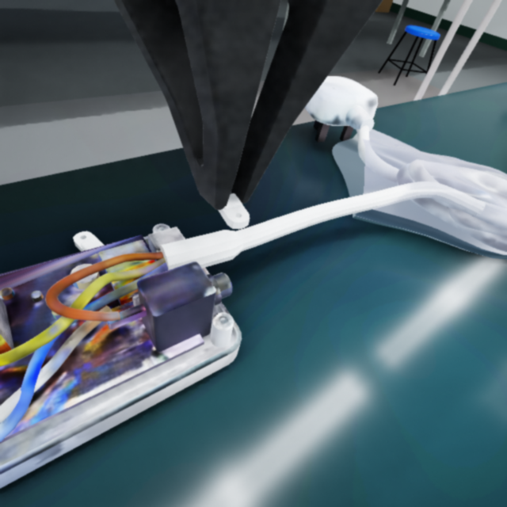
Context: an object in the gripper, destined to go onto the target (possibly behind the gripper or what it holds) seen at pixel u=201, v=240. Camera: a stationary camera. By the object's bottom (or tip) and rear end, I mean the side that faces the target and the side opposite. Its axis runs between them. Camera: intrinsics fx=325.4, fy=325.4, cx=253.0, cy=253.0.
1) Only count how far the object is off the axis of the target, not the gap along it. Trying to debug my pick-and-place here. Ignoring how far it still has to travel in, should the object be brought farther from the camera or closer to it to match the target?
Closer
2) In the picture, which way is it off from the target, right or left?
right
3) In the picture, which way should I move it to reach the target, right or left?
left
